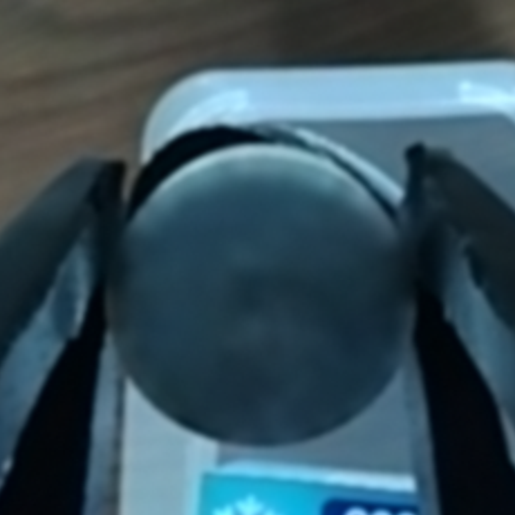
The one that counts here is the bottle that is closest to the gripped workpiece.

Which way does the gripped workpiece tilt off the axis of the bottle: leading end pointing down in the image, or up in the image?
up
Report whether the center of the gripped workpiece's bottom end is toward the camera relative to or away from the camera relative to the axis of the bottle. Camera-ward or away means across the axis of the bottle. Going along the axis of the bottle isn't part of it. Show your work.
Leading end at [261, 278], bottle at [214, 219]
Gap along the axis ≈ 9.0 mm
Pushed straight on, it lands at [280, 278]
Its miss has a component of 72.3 px toward the camera
Scale that way ≈ 7.91 px/mm
Offset = 72.3 / 7.91 = 9.1 mm
Answer: toward
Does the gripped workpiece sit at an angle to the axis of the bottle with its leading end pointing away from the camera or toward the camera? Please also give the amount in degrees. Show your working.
Leading end at [261, 278]
10 mm back along its center line: [261, 298]
If it were straight, that would be at [236, 278]
The difference has a component of 25.8 px toward the camera
At about 9.71 px/mm, that's 25.8 / 9.71 = 2.7 mm
Its rear end leans asin(2.7 / 10) = 16° that way, so its leading end points away from the camera
Answer: away, 16°
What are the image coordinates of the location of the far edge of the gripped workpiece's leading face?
[124, 267]
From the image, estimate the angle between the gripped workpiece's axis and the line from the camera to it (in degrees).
12°
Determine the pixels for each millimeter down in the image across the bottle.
7.9
